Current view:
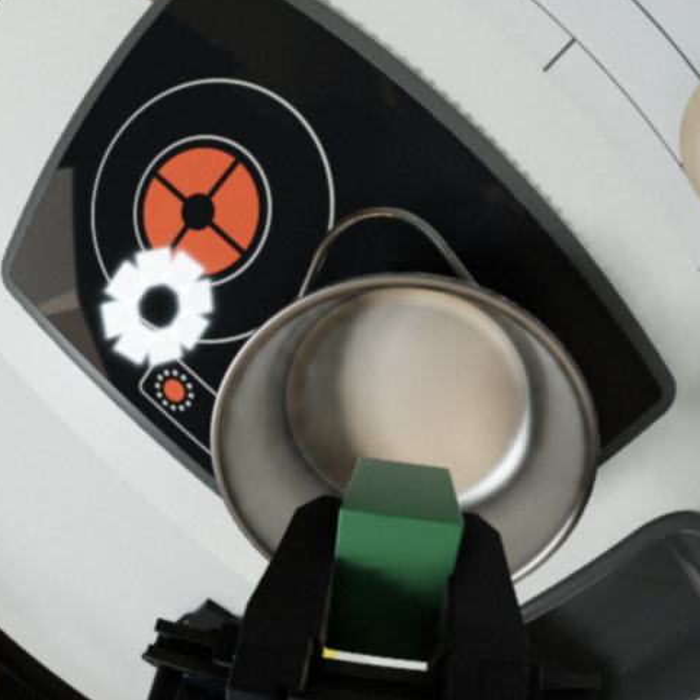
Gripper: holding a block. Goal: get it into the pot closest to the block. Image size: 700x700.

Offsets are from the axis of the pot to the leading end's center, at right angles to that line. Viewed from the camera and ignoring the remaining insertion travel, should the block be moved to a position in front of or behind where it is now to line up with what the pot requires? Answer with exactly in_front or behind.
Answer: in_front
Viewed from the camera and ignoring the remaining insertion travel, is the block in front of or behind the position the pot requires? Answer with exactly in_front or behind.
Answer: behind
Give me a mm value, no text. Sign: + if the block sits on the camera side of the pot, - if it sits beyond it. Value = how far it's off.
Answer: -8.4
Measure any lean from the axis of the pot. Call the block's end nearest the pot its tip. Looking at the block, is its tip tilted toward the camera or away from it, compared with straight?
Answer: away
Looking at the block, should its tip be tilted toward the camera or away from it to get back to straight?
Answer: toward
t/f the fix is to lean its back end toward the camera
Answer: false
